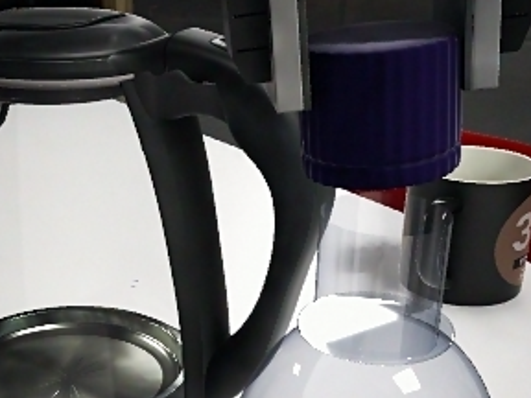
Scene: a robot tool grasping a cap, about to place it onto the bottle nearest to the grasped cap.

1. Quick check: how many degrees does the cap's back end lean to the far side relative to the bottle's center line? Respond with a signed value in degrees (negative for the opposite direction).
-2
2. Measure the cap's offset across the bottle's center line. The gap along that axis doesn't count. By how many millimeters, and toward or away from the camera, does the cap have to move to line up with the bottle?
5.7 mm toward the camera.
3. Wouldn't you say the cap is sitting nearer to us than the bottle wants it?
No
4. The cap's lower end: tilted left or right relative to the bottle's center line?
right
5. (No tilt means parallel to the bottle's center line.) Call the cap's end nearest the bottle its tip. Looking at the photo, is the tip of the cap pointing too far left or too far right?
It's pointing too far right.
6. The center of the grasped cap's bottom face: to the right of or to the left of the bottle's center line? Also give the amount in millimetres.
1.9 mm left
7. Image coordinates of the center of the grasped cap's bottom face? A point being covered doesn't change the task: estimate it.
(379, 166)
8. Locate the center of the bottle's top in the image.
(375, 322)
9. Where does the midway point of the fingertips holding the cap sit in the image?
(376, 88)
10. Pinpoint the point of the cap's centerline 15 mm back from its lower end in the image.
(378, 89)
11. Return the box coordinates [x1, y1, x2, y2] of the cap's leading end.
[301, 142, 460, 192]
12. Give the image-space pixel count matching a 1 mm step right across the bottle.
5.1
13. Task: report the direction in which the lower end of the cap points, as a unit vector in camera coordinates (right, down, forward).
[0.13, 0.89, 0.43]
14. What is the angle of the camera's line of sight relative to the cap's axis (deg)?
72
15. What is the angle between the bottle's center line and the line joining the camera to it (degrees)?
64
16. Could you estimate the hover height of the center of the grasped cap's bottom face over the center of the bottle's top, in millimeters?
30.8
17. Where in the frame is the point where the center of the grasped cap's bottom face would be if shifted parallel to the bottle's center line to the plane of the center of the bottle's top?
(366, 309)
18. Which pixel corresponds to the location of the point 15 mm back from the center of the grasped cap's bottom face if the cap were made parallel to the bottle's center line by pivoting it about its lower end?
(387, 88)
